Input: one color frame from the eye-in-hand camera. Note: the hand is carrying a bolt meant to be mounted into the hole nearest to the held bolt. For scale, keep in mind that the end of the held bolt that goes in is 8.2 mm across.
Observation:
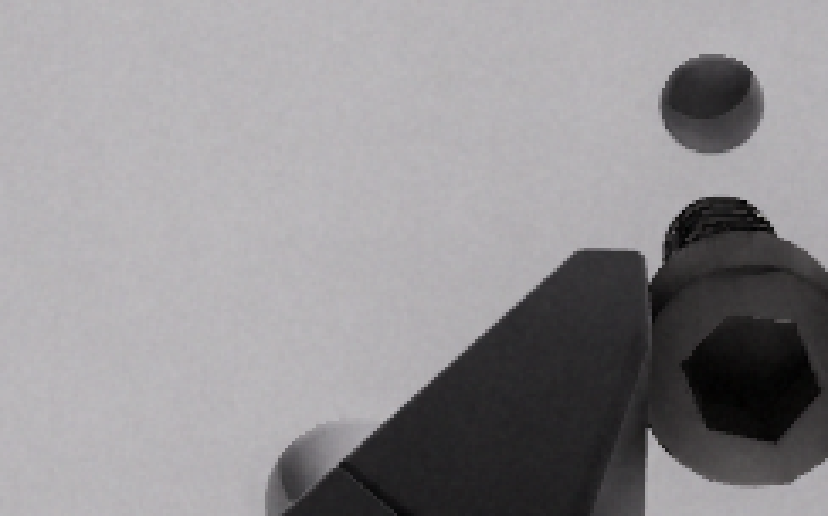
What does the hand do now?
Swing the bolt's rear end 9 degrees further from the camera, pivoting on its leading end. Shift the bolt 2.1 mm to the right. Then push it straight in.
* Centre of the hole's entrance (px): (712, 104)
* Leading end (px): (719, 251)
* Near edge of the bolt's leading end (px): (705, 194)
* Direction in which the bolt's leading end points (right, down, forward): [0.00, -0.08, 1.00]
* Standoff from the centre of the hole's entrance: 30.7 mm
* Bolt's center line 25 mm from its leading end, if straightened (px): (757, 421)
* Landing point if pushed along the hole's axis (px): (689, 114)
